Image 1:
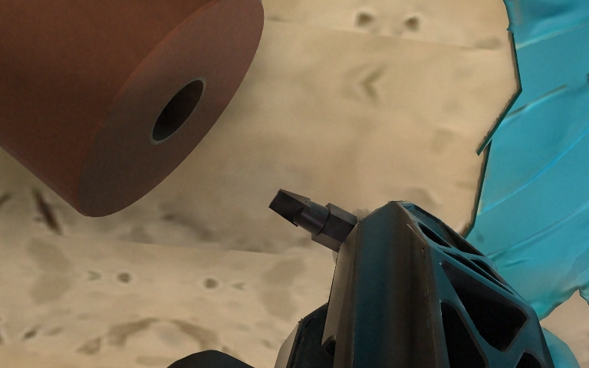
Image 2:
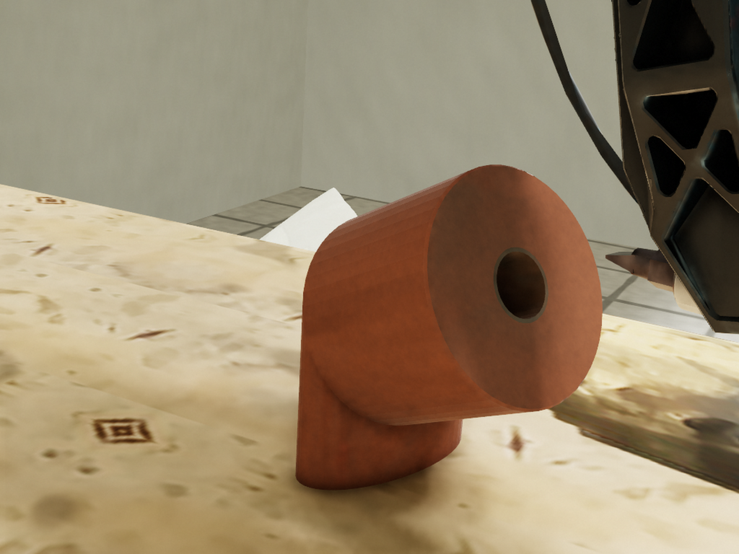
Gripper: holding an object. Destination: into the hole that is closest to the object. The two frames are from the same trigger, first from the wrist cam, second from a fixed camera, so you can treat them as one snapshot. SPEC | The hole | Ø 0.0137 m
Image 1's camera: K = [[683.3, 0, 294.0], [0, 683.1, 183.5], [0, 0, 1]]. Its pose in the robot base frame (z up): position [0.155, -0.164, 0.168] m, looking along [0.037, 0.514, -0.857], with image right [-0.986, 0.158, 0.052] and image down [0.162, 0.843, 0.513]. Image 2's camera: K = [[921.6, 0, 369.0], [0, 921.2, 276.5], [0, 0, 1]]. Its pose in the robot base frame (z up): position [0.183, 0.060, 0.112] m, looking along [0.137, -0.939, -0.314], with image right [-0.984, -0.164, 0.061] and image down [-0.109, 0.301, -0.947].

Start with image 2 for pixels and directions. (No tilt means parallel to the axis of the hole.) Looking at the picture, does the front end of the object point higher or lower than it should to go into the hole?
higher
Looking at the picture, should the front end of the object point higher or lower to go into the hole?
lower
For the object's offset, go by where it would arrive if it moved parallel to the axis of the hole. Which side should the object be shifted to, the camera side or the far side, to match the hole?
The far side, 1.1 mm.
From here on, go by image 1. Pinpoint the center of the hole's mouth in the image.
(178,110)
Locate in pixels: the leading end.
(274,198)
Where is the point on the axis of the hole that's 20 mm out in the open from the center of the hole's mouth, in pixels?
(264,178)
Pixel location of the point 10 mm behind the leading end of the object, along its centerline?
(322,222)
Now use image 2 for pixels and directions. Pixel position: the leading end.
(612,255)
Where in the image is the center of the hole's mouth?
(521,285)
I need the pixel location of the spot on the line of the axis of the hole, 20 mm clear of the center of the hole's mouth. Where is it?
(601,264)
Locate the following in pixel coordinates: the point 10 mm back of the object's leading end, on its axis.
(661,267)
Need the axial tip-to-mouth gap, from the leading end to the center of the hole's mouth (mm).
23.6 mm
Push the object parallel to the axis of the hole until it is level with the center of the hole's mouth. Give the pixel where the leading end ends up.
(516,280)
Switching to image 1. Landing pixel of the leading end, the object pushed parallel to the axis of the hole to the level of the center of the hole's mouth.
(172,117)
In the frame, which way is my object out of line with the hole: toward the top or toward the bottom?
bottom
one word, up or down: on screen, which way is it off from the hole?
down
